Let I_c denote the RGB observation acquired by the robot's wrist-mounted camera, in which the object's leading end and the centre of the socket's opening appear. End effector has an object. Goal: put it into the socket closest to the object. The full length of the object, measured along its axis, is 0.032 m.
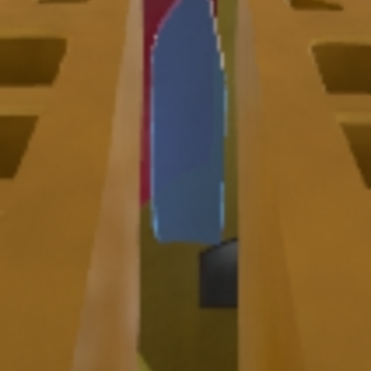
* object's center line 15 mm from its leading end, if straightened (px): (188, 145)
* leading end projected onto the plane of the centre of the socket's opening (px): (188, 266)
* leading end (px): (188, 236)
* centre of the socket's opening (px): (258, 270)
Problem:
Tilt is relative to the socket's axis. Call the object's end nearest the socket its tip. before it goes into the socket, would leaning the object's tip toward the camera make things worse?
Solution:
yes
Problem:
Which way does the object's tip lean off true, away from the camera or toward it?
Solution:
Toward
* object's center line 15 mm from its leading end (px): (189, 118)
